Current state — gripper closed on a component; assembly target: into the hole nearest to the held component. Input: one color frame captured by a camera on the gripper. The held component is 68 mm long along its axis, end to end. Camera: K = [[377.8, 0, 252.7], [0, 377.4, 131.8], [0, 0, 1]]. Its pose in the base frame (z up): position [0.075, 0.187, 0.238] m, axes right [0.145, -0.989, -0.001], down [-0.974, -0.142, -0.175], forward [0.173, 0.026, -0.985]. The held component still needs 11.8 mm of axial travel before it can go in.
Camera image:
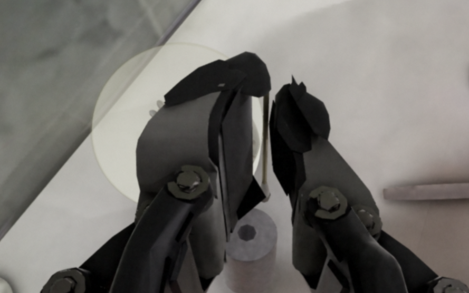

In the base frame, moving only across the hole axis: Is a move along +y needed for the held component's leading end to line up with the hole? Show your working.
Move right ≈ -7.9 mm, along [0.15, -0.99, 0.00]
Move to the far side ≈ -9.5 mm, along [0.81, 0.12, -0.57]
y: -7.9 × -0.99 + -9.5 × 0.12 = 6.7 mm
Final answer: yes

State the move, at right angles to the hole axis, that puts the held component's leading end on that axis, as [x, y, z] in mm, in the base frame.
[-8.9, 6.7, 5.4]

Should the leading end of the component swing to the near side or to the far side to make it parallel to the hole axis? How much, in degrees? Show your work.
Leading end at (264, 200)
50 mm back along its center line: (265, 118)
If it were straight, that would be at (265, 119)
The difference has a component of 1.4 px to the far side
At about 1.89 px/mm, that's 1.4 / 1.89 = 0.7 mm
Its tail end leans asin(0.7 / 50) = 1° that way, so its leading end points to the near side
Final answer: 1 deg to the far side

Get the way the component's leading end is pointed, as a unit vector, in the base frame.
[-0.58, -0.09, -0.81]

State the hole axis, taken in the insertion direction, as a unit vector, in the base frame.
[-0.57, -0.09, -0.82]

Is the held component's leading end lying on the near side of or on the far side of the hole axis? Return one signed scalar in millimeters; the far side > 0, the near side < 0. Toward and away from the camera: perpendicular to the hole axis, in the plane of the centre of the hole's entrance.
9.5

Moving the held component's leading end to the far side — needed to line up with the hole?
no
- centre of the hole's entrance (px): (246, 232)
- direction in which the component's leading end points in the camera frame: [0.01, 0.72, 0.70]
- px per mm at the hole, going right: 2.2
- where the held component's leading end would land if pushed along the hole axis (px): (263, 214)
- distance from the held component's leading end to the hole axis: 12.4 mm
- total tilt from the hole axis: 1 deg
